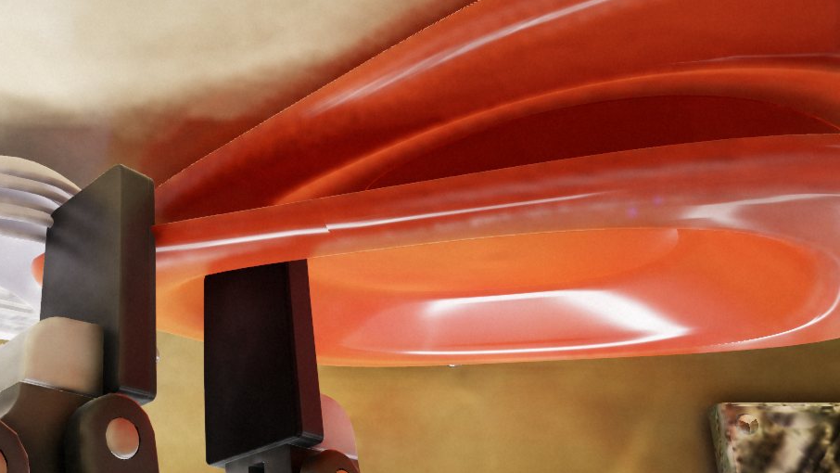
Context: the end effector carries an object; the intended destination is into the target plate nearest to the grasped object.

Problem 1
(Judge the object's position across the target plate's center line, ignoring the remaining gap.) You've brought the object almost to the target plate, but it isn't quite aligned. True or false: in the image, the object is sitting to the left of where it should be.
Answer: True
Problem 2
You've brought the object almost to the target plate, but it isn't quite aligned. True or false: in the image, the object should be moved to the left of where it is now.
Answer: False
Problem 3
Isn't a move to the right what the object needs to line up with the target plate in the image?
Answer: Yes
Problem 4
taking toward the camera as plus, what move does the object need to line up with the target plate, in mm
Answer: +4.9 mm
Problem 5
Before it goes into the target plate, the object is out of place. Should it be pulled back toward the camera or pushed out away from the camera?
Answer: Pulled back
